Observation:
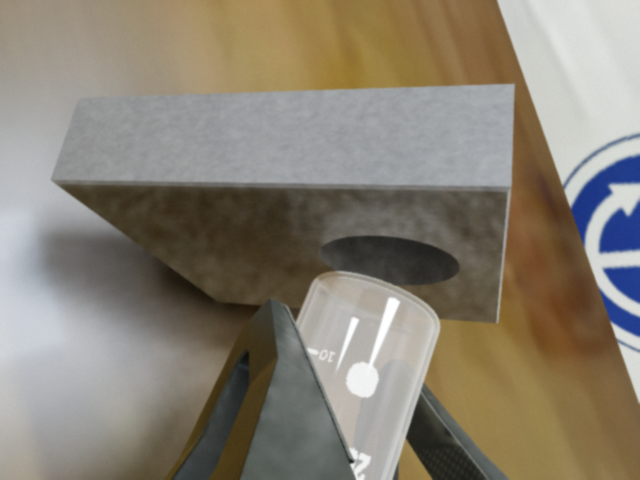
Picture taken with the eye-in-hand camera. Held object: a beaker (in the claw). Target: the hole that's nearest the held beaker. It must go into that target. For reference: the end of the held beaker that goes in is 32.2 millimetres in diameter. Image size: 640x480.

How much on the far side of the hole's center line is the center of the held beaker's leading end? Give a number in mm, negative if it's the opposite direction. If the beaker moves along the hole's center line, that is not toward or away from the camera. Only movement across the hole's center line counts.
3

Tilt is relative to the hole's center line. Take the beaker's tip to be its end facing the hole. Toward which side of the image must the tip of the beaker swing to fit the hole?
Left

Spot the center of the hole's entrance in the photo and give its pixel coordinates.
[388, 262]

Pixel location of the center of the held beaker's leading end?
[378, 296]

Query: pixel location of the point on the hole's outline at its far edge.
[385, 283]

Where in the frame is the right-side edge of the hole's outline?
[459, 271]

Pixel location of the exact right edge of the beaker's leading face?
[440, 317]

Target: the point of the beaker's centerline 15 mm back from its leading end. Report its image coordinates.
[357, 354]

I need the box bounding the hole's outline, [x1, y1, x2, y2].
[318, 235, 459, 285]

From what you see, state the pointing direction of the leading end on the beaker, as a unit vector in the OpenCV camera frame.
[0.36, -0.88, 0.32]

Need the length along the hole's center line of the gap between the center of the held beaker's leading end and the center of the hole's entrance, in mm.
8

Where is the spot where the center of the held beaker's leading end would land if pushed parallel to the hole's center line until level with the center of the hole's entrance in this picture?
[382, 265]
